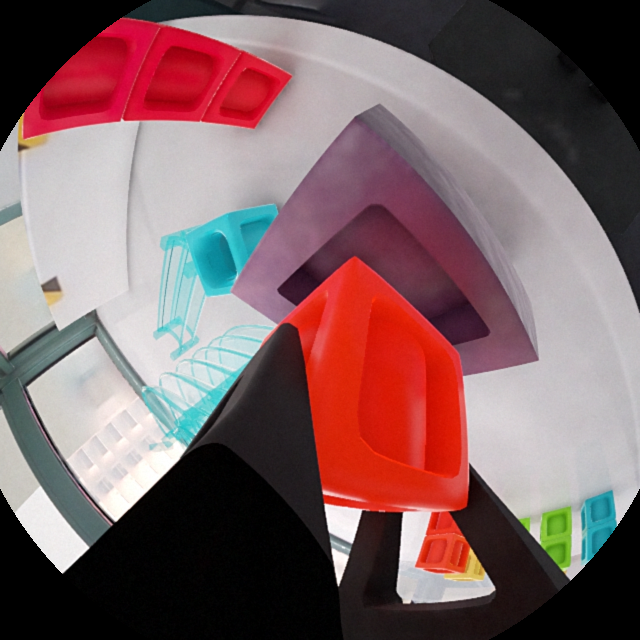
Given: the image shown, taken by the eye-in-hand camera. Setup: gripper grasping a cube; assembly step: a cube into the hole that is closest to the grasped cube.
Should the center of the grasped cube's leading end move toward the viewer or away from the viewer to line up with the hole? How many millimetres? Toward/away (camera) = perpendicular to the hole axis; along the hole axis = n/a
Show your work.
Leading end at (359,344), hole at (378,310)
Gap along the axis ≈ 8.4 mm
Pushed straight in, it lands at (366,322)
Its miss has a component of 14.9 px away from the viewer
Scale that way ≈ 1.9 px/mm
Offset = 14.9 / 1.9 = 7.8 mm
Answer: 7.8 mm toward
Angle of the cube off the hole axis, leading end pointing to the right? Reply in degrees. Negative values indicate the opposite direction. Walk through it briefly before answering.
Leading end at (359,344)
30 mm back along its center line: (341,442)
If it were straight, that would be at (323,442)
The difference has a component of 16.9 px to the right
At about 4.09 px/mm, that's 16.9 / 4.09 = 4.1 mm
Its rear end leans asin(4.1 / 30) = 8° that way, so its leading end points to the left
Answer: -8
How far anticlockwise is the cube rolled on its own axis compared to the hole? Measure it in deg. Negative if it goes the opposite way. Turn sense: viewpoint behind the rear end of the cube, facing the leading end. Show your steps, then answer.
Across its leading end, its midline runs from (299,302) to (404,377)
Matched to the hole, that would run from (299,302) to (404,377)
So it's rolled about 0°
Answer: 0
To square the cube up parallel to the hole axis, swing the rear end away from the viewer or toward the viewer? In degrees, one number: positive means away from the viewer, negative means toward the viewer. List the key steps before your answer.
If it were straight, the cube would be seen about 62° from end-on
It's seen about 51° from end-on
Its rear end leans 62 - 51 = 11° toward the viewer, so its leading end points away from the viewer
Answer: +11
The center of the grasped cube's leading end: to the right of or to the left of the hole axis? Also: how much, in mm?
2.2 mm left
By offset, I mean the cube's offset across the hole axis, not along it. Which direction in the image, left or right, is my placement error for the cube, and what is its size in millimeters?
Left, 2.2 mm
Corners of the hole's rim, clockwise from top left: (274,290), (376,198), (493,334), (376,363)
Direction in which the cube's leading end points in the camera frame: [0.22, -0.70, 0.68]
